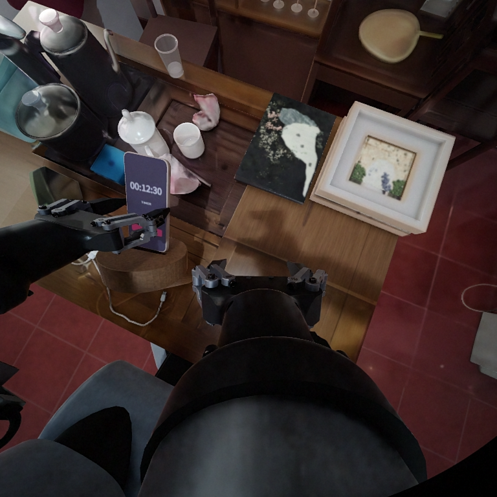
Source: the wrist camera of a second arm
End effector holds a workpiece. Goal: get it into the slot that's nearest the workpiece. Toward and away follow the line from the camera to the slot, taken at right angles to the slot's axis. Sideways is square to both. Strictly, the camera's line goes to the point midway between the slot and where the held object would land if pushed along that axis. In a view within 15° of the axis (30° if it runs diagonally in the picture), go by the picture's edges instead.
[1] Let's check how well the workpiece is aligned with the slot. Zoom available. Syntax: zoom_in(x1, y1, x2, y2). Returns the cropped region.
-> zoom_in(100, 100, 270, 270)
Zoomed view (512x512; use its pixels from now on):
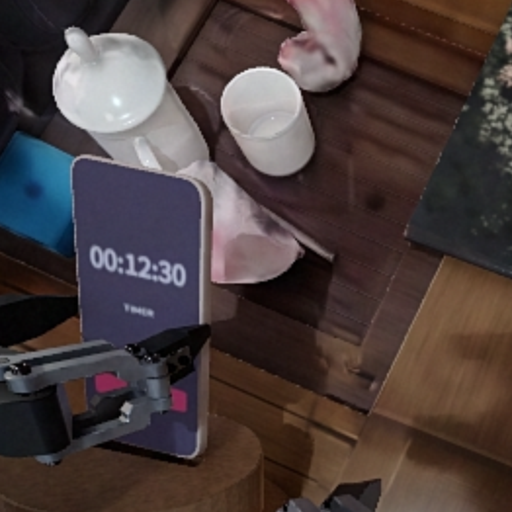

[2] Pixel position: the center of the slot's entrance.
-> [141, 451]

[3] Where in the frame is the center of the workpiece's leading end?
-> [147, 447]

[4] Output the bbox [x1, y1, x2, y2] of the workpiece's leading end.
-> [95, 434, 198, 461]

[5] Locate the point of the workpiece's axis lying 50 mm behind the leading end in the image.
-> [146, 371]

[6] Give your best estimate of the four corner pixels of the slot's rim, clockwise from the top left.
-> [74, 442], [90, 435], [207, 459], [195, 467]

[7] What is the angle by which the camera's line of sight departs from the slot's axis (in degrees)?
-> 63°

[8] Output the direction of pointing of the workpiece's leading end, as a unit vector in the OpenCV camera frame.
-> [-0.20, 0.92, 0.34]

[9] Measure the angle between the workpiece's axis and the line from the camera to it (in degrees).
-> 67°

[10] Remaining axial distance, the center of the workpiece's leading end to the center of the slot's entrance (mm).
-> 0.7 mm

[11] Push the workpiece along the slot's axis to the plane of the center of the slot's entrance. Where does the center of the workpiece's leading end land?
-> [147, 448]

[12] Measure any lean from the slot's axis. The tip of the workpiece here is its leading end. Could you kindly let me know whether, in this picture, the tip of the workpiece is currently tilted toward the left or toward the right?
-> The tip is tilted toward the left.

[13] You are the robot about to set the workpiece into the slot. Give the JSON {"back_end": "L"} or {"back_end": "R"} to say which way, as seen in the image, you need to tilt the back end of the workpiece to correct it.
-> {"back_end": "L"}

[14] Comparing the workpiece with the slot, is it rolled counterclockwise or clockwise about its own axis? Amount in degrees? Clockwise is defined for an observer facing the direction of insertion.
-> clockwise, 1°

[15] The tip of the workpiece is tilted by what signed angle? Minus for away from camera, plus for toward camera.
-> +3°

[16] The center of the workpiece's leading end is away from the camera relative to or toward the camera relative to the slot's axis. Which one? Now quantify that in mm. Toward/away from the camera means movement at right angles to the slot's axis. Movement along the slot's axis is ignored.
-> Unclear from this view: probably between 1.0 mm toward and 11.0 mm away. I'd look again from closer, or from another side.

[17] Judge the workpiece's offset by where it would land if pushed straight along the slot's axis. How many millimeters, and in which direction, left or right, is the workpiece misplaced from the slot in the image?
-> 3.5 mm, right
